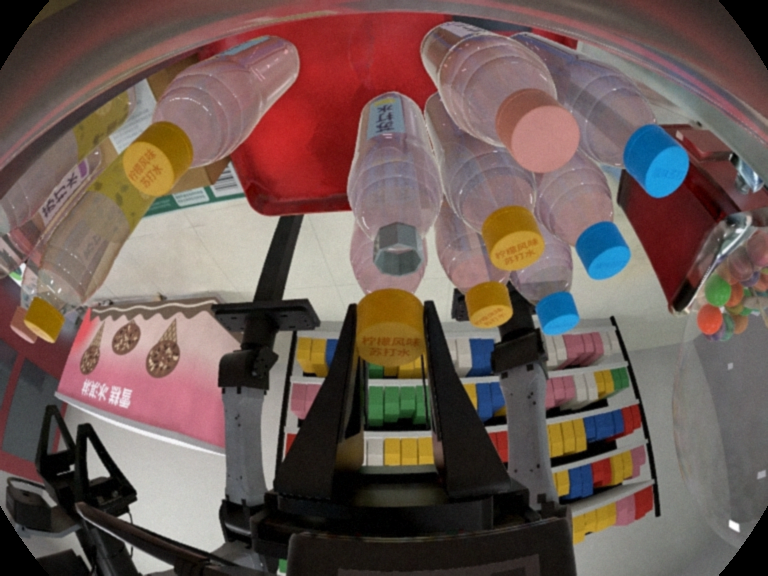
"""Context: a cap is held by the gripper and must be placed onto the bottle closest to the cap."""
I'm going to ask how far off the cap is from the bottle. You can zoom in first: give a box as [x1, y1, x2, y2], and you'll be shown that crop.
[320, 220, 510, 410]
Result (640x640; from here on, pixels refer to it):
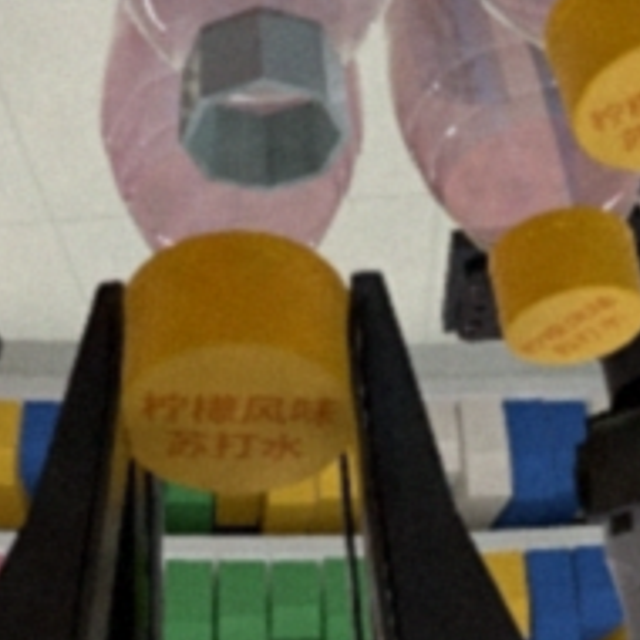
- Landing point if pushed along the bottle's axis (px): (233, 150)
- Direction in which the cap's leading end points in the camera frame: [0.00, -0.65, 0.76]
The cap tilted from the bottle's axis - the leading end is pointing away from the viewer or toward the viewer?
Away
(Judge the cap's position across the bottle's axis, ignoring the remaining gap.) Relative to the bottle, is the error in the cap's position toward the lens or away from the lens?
Away from the lens
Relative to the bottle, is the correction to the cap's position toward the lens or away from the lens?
Toward the lens
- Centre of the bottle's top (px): (265, 139)
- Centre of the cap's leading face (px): (235, 318)
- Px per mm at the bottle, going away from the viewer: 4.4
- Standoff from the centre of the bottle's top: 30 mm
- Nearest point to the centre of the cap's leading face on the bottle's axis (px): (272, 309)
